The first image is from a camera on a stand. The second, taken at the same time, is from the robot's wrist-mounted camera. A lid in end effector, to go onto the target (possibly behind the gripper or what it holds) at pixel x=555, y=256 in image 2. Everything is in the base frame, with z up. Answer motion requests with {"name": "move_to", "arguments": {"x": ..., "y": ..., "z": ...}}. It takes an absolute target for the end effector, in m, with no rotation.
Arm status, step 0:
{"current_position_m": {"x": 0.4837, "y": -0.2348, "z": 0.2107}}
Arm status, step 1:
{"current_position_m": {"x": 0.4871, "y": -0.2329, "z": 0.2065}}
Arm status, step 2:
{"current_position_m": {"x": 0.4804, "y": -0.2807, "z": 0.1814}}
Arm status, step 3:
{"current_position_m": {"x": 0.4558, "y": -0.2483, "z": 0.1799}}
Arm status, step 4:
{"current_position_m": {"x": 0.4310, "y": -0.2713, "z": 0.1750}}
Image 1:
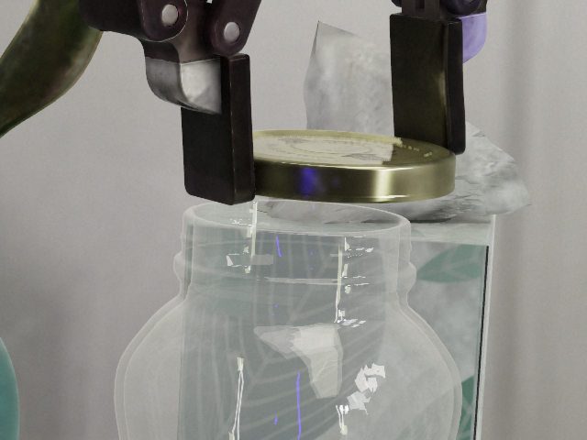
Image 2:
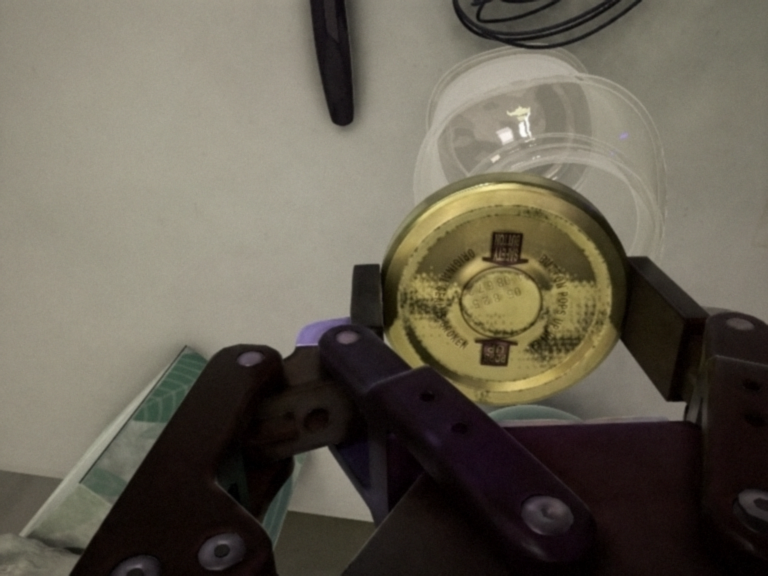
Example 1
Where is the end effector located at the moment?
{"x": 0.4310, "y": -0.2713, "z": 0.1750}
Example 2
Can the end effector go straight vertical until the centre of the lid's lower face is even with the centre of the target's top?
{"name": "move_to", "arguments": {"x": 0.4310, "y": -0.2713, "z": 0.1681}}
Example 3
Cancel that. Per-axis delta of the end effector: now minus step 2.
{"x": -0.0494, "y": 0.0094, "z": -0.0064}
